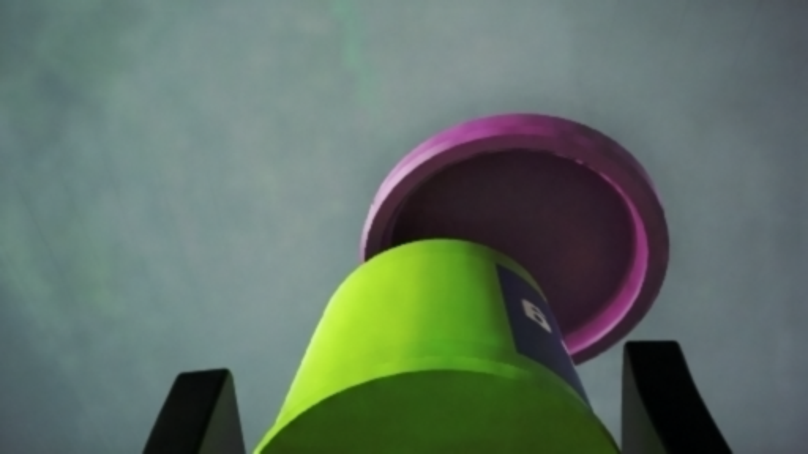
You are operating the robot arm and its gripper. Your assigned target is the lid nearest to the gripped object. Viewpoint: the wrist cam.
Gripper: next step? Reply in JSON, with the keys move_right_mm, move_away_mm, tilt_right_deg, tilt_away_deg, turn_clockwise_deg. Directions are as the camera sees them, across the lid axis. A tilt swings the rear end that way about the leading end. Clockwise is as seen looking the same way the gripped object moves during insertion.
{"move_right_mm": 11.2, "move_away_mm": -9.3, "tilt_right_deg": -5, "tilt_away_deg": 8, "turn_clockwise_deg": 0}

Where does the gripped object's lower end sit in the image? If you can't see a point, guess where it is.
[434, 338]

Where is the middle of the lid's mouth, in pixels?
[510, 264]

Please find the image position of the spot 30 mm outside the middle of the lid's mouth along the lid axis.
[507, 379]

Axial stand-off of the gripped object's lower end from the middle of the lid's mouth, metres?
0.0096 m

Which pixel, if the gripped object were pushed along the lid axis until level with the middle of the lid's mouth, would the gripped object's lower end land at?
[439, 305]

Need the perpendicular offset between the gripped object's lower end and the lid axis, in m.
0.0145 m
